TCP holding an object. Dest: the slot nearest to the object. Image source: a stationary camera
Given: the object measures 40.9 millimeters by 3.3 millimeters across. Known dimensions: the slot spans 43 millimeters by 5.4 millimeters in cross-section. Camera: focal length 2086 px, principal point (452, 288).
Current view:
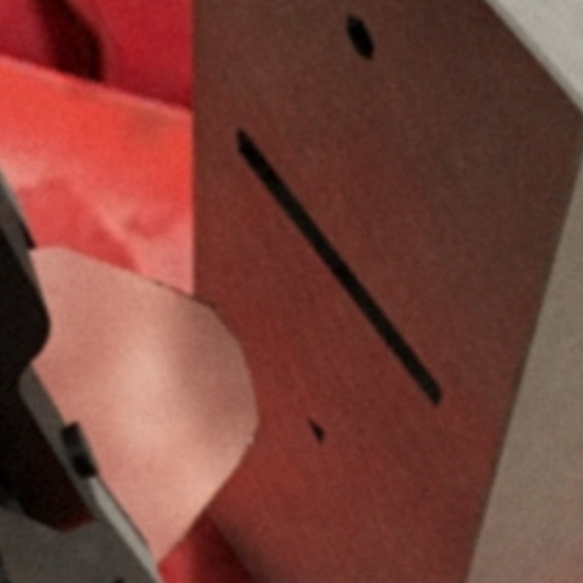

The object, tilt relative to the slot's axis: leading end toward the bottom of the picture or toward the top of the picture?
Down
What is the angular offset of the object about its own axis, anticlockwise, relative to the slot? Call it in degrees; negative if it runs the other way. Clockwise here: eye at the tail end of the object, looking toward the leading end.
-18.0
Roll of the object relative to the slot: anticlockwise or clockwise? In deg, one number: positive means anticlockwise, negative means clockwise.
-18.0
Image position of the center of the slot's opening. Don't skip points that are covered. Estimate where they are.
(335, 263)
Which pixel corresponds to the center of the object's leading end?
(246, 361)
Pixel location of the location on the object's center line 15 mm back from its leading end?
(123, 401)
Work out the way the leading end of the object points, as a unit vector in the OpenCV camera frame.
[0.88, -0.28, 0.39]
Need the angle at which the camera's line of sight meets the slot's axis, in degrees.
70.3
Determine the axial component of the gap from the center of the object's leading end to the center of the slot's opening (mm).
15.1
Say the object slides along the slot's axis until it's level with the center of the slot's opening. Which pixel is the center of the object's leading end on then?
(355, 301)
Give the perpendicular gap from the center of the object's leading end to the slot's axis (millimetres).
5.1
